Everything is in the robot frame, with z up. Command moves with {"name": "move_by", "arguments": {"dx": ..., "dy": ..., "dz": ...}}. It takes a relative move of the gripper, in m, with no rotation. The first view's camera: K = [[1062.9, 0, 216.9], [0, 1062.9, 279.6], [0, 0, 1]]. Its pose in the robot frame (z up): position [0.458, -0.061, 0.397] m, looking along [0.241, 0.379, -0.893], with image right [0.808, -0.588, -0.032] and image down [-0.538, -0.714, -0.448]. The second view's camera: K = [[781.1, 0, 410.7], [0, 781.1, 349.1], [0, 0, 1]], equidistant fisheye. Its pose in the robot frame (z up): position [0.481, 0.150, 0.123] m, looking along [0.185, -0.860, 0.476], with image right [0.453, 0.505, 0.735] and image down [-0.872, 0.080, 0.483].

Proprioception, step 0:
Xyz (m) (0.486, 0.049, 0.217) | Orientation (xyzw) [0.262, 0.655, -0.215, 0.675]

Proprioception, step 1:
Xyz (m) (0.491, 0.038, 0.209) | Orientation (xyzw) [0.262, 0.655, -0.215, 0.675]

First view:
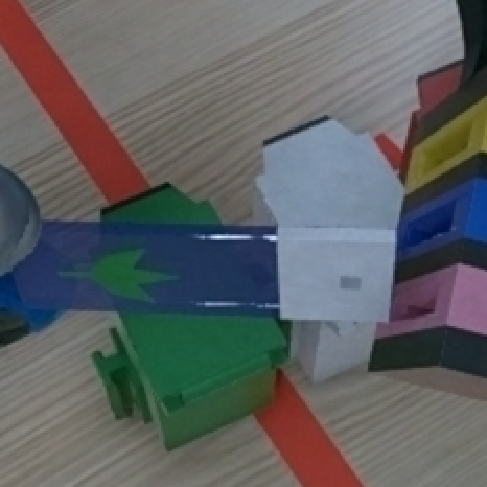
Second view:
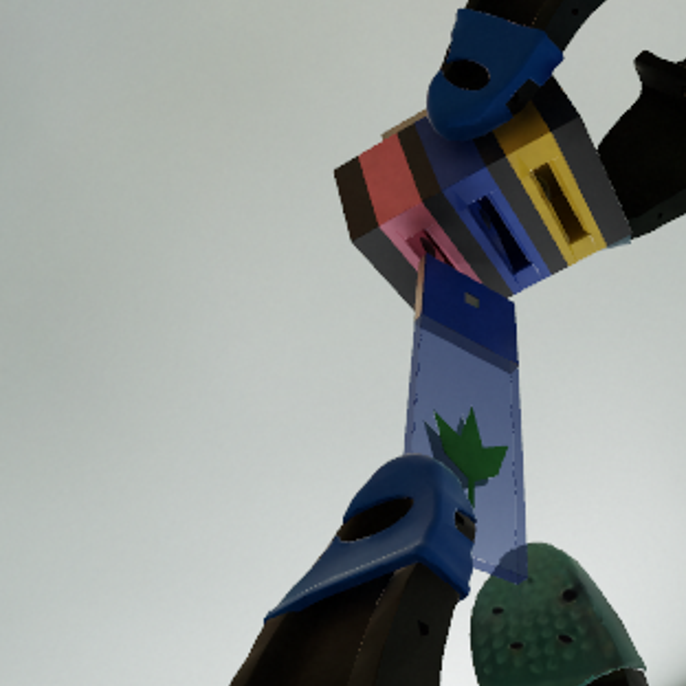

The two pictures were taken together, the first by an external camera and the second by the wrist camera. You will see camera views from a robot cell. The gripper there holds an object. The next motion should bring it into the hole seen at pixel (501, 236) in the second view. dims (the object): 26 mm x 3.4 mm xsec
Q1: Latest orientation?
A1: [0.262, 0.655, -0.215, 0.675]
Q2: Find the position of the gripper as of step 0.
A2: (0.486, 0.049, 0.217)
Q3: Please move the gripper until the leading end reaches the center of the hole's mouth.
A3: {"name": "move_by", "arguments": {"dx": 0.013, "dy": 0.005, "dz": 0.000}}
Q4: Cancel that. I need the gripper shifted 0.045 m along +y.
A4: {"name": "move_by", "arguments": {"dx": 0.000, "dy": 0.045, "dz": 0.000}}
